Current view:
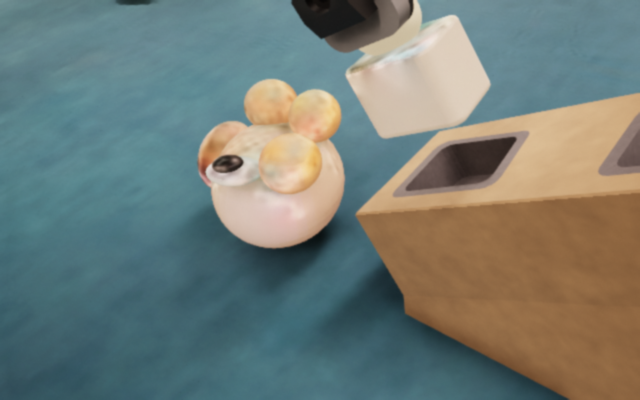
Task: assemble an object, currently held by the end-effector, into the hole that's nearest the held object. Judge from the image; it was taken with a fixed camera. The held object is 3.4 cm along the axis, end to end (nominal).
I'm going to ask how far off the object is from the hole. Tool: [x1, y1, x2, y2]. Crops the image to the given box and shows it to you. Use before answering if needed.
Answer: [320, 0, 640, 320]
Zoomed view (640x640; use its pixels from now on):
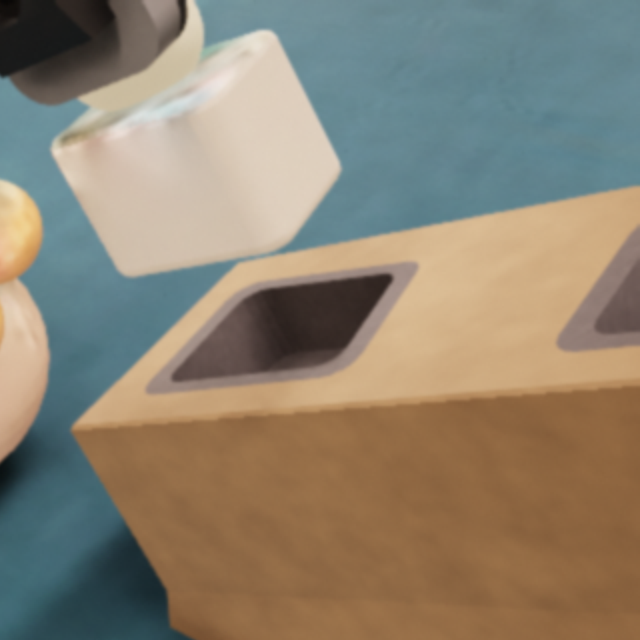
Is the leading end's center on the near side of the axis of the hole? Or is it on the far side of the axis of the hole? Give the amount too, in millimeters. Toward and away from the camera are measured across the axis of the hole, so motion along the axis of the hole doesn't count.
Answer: near side, 19 mm
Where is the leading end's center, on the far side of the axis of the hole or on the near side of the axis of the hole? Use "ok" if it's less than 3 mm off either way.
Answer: near side
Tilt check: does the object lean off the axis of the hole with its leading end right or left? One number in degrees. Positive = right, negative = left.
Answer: 0
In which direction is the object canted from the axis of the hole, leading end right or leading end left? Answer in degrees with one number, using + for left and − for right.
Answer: 0
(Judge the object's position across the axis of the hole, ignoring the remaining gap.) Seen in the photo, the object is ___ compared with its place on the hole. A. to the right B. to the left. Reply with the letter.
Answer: A
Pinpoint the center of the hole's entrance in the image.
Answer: [286, 325]
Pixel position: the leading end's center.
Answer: [238, 223]
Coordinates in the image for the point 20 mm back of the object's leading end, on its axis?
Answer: [162, 81]
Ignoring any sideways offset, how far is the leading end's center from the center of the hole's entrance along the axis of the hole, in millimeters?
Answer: 22 mm
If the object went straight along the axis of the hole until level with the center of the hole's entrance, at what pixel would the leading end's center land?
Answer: [316, 370]
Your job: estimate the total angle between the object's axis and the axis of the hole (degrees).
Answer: 1°
